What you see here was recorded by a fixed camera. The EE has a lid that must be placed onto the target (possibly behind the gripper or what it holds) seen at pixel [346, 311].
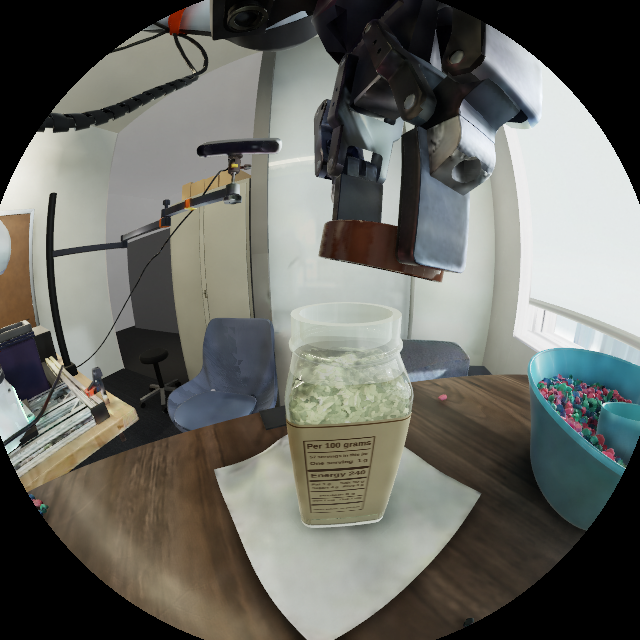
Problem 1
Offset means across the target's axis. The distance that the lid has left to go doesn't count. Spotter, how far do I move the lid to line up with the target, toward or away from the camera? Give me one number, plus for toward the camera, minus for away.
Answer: +6.5 mm
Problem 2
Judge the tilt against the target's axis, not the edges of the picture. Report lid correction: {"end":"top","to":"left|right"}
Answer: {"end":"top","to":"left"}
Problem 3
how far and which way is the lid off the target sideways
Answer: 11.7 mm right
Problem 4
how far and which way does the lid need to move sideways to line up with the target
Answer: 11.7 mm left
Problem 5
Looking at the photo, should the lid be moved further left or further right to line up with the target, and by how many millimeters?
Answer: Further left, 11.7 mm
